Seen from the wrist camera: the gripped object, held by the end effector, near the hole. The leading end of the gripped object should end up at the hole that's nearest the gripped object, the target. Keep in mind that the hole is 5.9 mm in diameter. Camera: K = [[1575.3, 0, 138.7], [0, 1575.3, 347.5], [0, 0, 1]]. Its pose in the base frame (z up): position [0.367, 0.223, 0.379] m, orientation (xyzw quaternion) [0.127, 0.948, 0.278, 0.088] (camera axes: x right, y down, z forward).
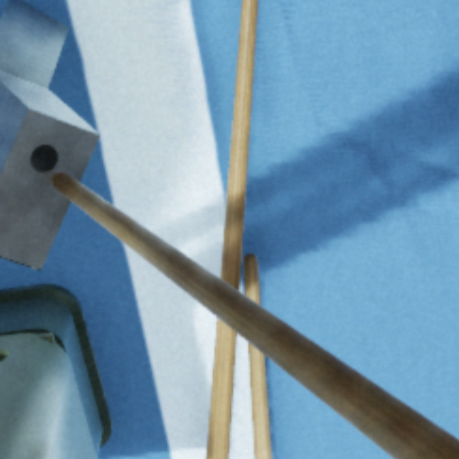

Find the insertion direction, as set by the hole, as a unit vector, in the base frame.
[0.45, 0.01, -0.89]

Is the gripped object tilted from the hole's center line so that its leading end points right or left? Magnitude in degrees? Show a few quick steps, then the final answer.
Leading end at [57, 178]
50 mm back along its center line: [152, 248]
If it were straight, that would be at [141, 264]
The difference has a component of 10.5 px right
At about 5.34 px/mm, that's 10.5 / 5.34 = 2.0 mm
Its back end leans asin(2.0 / 50) = 2° that way, so its leading end points left
So: 2° left

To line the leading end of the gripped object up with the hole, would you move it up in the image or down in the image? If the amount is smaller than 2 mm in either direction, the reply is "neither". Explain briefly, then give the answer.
Leading end at [57, 178], hole at [44, 158]
Gap along the axis ≈ 2.4 mm
Pushed straight in, it lands at [53, 174]
Its miss has a component of 17.4 px down in the image
Scale that way ≈ 4.66 px/mm
Offset = 17.4 / 4.66 = 3.7 mm
So: Up

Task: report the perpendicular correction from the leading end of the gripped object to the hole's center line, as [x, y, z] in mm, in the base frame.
[0.6, -4.2, 0.3]

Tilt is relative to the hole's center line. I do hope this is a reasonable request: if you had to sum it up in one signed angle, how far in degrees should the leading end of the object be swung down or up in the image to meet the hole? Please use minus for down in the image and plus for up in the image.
+3°

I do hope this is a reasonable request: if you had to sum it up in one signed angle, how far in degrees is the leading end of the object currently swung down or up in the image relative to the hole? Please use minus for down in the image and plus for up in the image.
-3°
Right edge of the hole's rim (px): [58, 157]
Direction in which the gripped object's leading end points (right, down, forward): [-0.38, -0.34, 0.86]
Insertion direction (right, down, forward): [-0.34, -0.40, 0.85]
